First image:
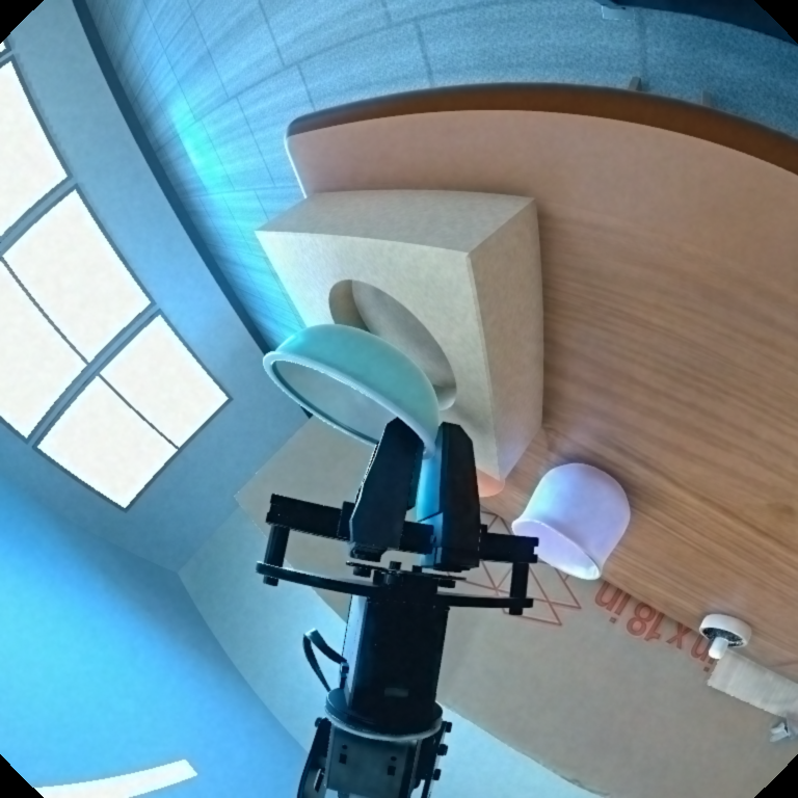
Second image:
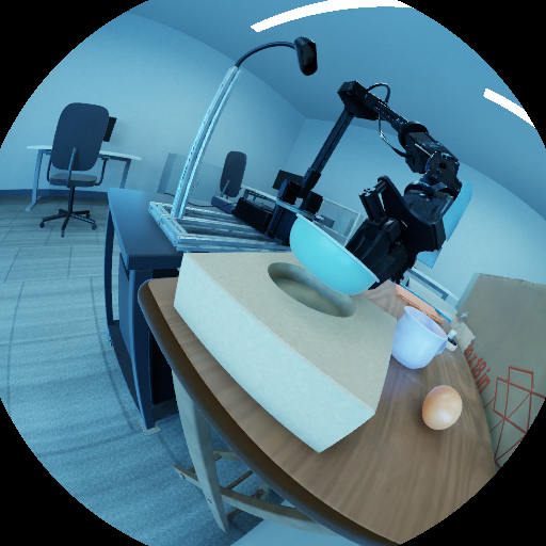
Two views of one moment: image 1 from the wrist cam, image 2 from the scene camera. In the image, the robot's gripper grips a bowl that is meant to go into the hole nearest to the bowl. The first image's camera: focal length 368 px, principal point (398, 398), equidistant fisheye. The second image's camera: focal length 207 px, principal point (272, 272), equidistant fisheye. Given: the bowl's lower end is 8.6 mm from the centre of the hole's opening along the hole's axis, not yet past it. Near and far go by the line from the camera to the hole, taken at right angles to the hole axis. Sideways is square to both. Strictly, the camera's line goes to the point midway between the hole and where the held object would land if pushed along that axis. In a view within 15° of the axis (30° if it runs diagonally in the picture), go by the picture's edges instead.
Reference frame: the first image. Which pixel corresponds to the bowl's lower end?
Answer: (375, 361)

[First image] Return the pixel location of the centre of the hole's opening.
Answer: (387, 350)

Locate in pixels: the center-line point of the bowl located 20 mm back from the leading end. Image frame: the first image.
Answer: (350, 404)

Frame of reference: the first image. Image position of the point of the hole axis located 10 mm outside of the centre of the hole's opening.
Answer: (371, 366)

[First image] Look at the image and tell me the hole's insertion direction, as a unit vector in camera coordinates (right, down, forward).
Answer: [0.64, -0.68, 0.34]

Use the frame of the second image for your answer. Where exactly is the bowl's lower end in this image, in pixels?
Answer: (317, 273)

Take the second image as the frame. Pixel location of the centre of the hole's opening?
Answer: (313, 286)

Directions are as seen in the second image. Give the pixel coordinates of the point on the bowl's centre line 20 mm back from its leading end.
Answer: (335, 250)

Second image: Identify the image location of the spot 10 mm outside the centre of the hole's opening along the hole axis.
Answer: (320, 273)

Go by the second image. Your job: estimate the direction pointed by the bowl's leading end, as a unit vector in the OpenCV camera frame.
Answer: [-0.59, 0.76, 0.26]

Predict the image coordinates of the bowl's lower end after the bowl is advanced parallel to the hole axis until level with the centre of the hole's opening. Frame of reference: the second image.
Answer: (312, 284)

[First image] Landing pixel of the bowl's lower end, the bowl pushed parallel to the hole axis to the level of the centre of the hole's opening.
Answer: (389, 347)

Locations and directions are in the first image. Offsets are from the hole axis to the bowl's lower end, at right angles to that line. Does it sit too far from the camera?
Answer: No.

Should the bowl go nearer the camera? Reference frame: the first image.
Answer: No

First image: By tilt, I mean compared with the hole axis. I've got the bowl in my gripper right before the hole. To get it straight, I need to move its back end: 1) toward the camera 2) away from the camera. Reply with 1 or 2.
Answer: 2

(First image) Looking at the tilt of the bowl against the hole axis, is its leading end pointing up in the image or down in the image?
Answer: Up

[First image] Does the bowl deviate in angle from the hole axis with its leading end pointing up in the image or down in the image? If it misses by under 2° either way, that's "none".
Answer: Up

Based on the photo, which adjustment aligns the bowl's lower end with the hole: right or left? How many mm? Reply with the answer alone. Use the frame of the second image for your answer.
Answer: Right, 1.7 mm

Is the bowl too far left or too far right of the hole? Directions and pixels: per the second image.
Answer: left
